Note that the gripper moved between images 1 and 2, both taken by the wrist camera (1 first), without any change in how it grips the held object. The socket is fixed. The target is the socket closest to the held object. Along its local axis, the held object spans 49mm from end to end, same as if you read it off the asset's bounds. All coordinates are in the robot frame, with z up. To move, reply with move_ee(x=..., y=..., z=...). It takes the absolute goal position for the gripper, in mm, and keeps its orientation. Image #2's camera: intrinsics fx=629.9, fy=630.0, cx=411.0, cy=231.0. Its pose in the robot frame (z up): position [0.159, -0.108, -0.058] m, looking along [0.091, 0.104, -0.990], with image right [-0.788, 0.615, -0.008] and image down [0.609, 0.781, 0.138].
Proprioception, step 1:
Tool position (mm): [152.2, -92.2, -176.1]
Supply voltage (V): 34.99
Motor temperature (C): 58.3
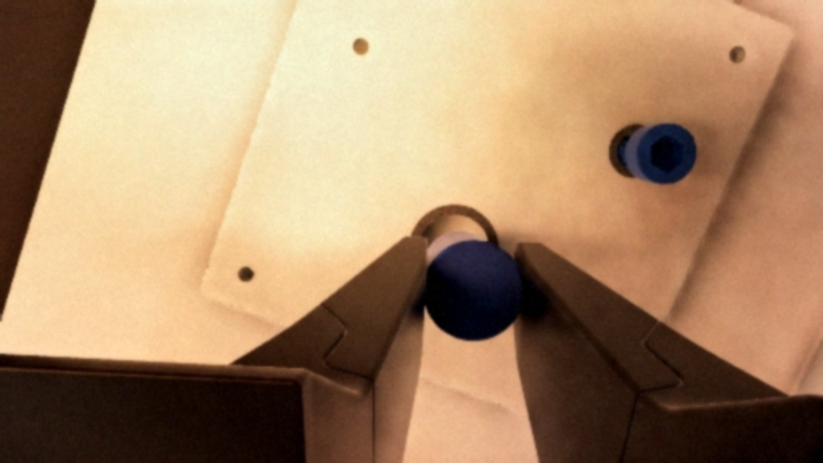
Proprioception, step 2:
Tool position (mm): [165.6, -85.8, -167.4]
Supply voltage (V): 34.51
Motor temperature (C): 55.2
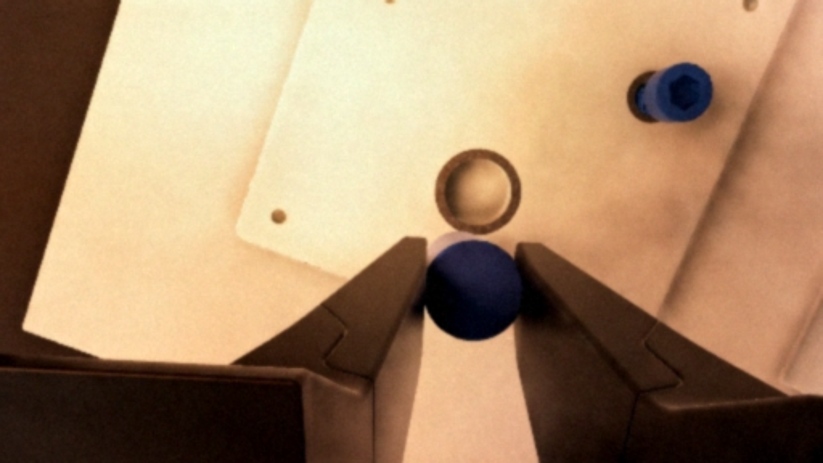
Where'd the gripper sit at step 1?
[152.2, -92.2, -176.1]

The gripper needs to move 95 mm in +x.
move_ee(x=260.6, y=-85.8, z=-167.4)

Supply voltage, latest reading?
34.51 V
